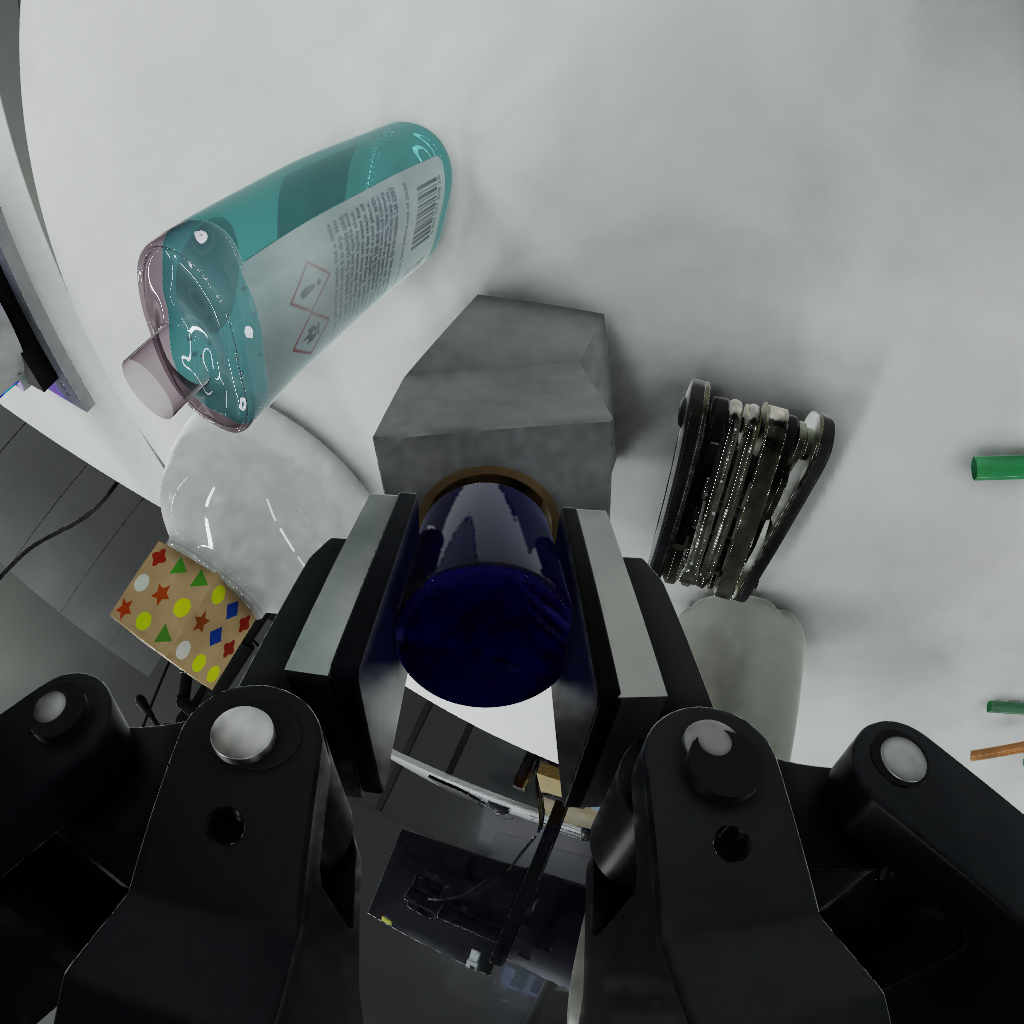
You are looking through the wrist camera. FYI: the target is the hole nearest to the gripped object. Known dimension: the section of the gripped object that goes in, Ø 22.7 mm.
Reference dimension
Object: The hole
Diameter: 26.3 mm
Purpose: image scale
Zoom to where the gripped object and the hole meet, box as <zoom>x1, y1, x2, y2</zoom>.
<zoom>240, 320, 710, 790</zoom>
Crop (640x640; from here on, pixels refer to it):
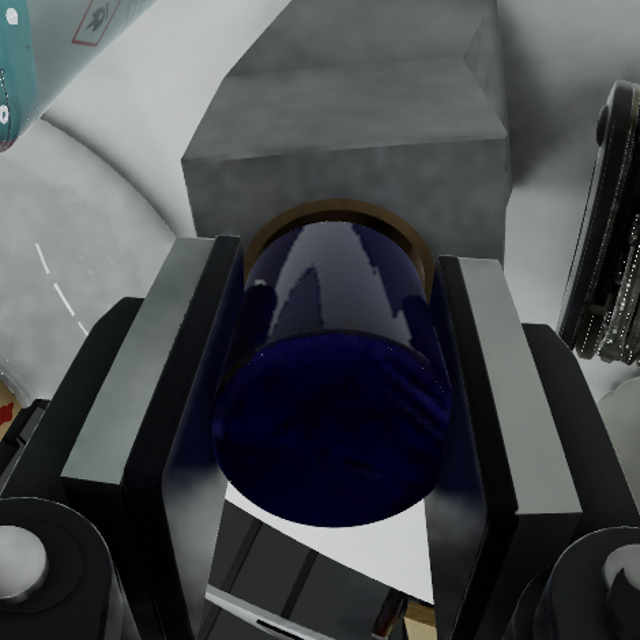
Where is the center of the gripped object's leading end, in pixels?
(333, 304)
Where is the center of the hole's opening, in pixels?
(337, 287)
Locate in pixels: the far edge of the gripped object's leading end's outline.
(333, 379)
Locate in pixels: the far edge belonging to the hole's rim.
(337, 354)
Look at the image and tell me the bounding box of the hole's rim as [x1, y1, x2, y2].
[251, 209, 424, 354]
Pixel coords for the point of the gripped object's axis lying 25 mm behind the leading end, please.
(335, 430)
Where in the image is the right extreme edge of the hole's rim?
(424, 287)
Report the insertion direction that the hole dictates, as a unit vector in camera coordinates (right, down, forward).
[-0.04, -0.53, 0.85]
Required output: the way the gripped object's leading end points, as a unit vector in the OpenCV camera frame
[-0.05, -0.41, 0.91]
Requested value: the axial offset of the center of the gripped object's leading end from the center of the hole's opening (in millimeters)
17.2 mm
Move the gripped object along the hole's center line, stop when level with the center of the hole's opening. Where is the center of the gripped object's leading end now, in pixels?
(334, 235)
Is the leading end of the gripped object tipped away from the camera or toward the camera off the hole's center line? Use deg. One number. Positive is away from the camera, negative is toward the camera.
8
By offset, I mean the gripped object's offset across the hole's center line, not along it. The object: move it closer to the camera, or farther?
Farther
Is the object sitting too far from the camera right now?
No
